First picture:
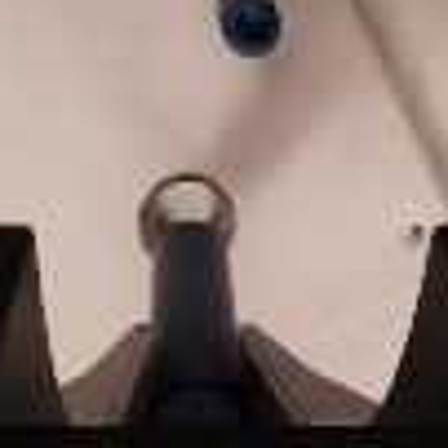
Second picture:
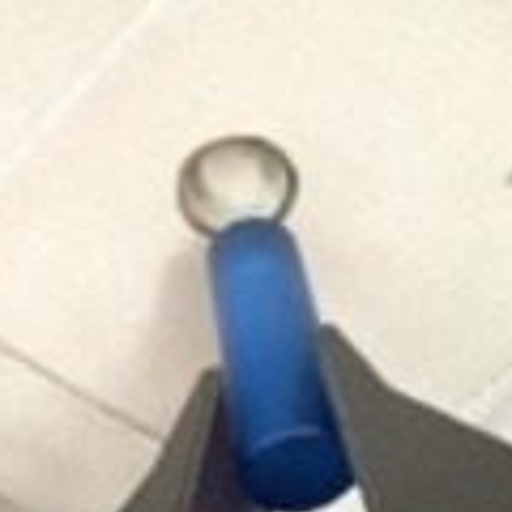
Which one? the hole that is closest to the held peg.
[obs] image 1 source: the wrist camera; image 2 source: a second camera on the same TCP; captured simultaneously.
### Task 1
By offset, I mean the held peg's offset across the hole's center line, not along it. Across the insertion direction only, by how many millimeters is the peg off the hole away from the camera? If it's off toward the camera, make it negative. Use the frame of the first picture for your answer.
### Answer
-1.9 mm
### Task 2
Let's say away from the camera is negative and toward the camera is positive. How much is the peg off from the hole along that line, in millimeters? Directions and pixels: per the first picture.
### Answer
+1.9 mm
